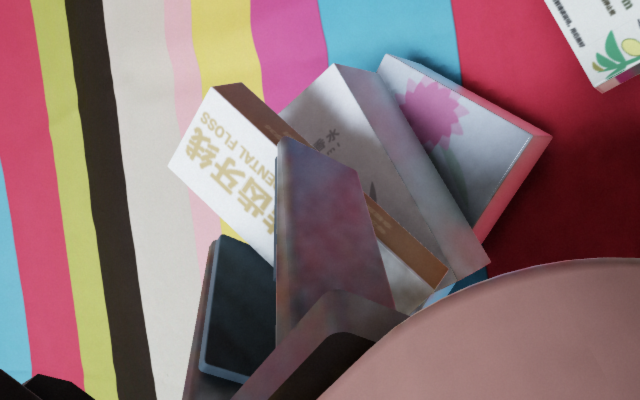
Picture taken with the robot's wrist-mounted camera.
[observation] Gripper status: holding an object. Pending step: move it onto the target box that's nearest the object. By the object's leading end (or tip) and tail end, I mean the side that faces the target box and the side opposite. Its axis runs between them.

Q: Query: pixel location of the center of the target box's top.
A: (347, 197)
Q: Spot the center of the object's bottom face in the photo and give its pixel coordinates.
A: (313, 207)
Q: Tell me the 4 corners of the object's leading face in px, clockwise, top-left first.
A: (241, 80), (450, 268), (384, 332), (198, 156)
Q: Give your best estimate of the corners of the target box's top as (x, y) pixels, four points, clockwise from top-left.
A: (256, 130), (334, 60), (460, 280), (359, 332)
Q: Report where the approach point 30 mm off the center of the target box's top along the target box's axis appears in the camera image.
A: (294, 205)
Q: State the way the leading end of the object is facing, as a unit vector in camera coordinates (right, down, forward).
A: [0.44, -0.28, 0.85]
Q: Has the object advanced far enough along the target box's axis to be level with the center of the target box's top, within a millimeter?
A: No
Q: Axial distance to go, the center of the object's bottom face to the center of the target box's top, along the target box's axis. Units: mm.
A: 28.5 mm
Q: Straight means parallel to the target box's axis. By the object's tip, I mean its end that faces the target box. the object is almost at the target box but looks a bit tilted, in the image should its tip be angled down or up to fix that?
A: its tip should be angled down.
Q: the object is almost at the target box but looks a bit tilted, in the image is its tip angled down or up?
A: its tip is angled up.
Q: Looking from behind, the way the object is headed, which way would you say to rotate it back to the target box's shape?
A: Clockwise.
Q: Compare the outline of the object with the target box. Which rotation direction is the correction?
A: Clockwise
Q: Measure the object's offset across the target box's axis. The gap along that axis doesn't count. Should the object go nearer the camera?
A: No
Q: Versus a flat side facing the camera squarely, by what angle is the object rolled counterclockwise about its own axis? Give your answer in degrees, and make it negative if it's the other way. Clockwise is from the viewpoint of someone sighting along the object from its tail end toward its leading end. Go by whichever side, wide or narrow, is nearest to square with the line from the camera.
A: 16.9
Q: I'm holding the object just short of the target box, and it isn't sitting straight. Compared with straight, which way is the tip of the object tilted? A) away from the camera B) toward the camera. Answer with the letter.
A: A
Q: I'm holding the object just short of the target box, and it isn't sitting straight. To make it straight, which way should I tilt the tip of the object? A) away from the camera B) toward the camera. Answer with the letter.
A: B
